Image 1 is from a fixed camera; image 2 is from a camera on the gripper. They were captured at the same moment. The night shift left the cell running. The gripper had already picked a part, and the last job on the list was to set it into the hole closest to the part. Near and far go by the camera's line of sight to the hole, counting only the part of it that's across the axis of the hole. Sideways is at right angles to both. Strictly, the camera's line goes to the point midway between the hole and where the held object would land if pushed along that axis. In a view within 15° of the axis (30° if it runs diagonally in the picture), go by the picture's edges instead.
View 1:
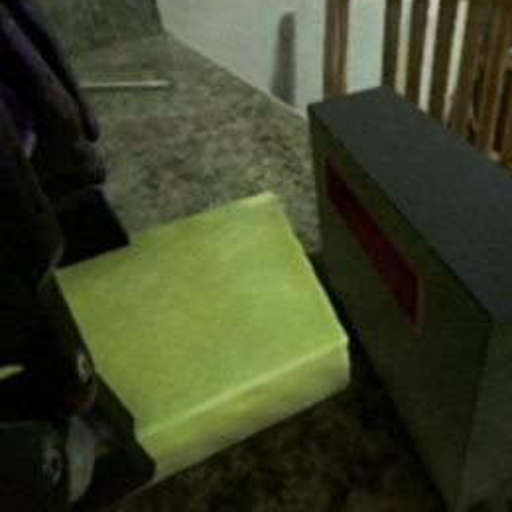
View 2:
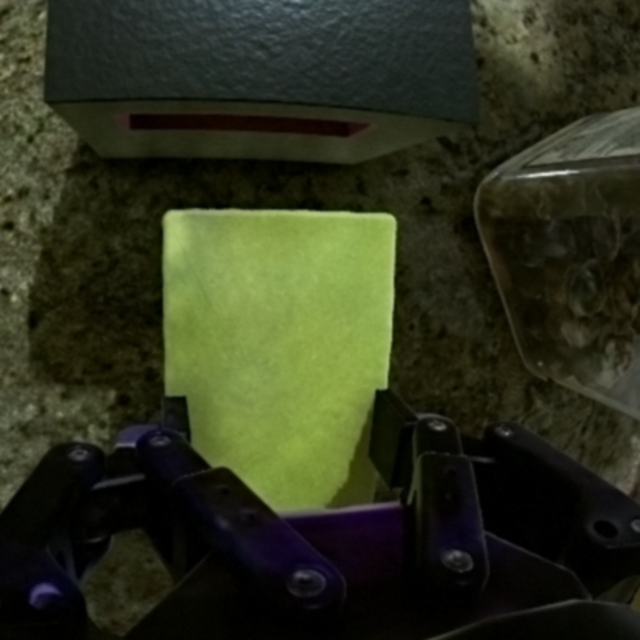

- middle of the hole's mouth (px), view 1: [362, 228]
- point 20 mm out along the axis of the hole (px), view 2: [246, 190]
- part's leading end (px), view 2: [278, 210]

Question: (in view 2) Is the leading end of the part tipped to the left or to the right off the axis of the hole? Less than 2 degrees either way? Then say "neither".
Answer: neither
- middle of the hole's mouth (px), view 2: [246, 123]
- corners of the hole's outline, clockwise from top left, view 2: [122, 114], [373, 124], [347, 137], [129, 130]
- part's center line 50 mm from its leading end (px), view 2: [275, 374]

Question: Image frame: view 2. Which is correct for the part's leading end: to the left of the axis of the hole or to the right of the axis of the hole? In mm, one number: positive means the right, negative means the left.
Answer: +9.4
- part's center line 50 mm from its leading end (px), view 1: [152, 331]
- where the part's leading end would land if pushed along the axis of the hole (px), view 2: [278, 125]
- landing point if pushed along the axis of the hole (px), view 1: [375, 245]
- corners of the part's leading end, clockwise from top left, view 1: [273, 188], [351, 337], [354, 384], [279, 229]
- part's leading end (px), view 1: [307, 270]

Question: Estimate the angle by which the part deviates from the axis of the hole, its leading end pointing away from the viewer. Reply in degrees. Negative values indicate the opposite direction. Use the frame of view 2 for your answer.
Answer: -0.4
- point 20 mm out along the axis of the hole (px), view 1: [312, 246]
